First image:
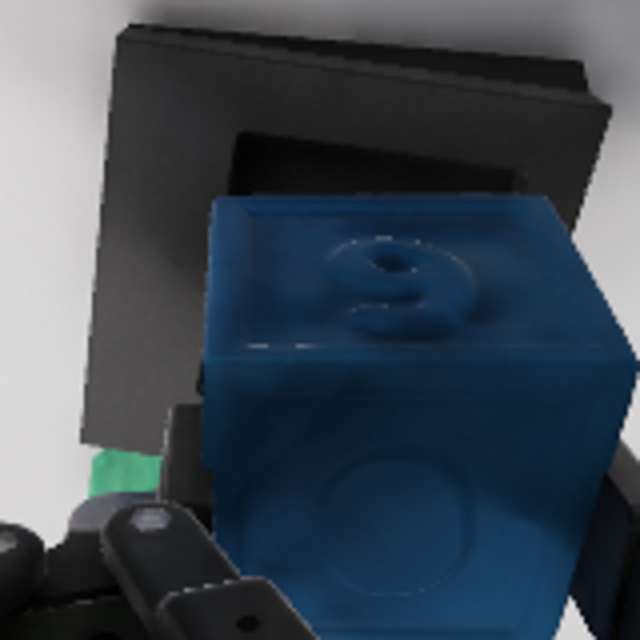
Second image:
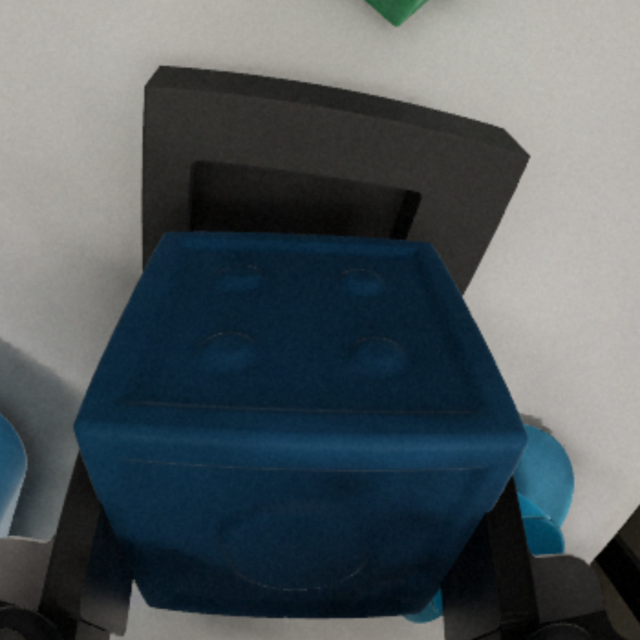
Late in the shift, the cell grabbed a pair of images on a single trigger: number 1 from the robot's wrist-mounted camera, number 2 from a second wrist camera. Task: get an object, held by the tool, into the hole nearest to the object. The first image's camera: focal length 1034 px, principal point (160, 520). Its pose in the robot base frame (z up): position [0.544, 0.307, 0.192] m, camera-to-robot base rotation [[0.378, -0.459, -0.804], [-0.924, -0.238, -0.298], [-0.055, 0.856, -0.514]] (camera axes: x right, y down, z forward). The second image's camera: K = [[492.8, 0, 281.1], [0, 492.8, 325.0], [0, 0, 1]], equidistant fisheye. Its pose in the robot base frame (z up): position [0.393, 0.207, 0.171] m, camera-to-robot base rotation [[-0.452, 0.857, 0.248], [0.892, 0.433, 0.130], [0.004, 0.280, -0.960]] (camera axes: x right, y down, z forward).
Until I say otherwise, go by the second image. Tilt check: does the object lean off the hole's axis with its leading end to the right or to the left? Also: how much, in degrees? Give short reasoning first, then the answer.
Leading end at (292, 341)
50 mm back along its center line: (291, 538)
If it were straight, that would be at (303, 559)
The difference has a component of 10.3 px to the left
At about 6.27 px/mm, that's 10.3 / 6.27 = 1.6 mm
Its tail end leans asin(1.6 / 50) = 2° that way, so its leading end points to the right
Final answer: 2° right

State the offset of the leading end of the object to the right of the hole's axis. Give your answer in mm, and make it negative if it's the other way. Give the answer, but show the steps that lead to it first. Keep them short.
Leading end at (292, 341), hole at (290, 266)
Gap along the axis ≈ 27.0 mm
Pushed straight in, it lands at (288, 267)
Its miss has a component of 2.1 px to the left
Scale that way ≈ 3.77 px/mm
Offset = 2.1 / 3.77 = 0.6 mm
Final answer: -0.6

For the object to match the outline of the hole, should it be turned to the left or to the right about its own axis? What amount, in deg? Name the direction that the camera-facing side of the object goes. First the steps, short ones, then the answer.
Across its leading end, its midline runs from (172, 336) to (411, 345)
Matched to the hole, that would run from (171, 323) to (407, 357)
So it's rolled about 8° to the left
Final answer: 8° right

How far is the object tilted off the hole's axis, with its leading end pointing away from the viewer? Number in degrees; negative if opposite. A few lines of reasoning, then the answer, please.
If it were straight, the object would be seen about 47° from end-on
It's seen about 37° from end-on
Its tail end leans 47 - 37 = 10° toward the viewer, so its leading end points away from the viewer
Final answer: 10
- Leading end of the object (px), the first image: (362, 336)
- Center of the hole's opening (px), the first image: (351, 292)
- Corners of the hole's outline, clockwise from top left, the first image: (235, 128), (531, 171), (453, 435), (195, 395)
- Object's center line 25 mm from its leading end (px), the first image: (376, 414)
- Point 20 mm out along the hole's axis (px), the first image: (356, 325)
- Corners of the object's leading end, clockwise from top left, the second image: (161, 227), (434, 239), (390, 426), (183, 418)
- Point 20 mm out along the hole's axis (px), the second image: (293, 318)
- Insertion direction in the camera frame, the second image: [-0.02, -0.71, 0.71]
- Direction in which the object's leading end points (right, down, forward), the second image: [0.02, -0.58, 0.81]
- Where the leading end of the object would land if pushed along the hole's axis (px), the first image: (354, 290)

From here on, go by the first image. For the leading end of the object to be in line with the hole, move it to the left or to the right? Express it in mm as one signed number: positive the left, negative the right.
0.6
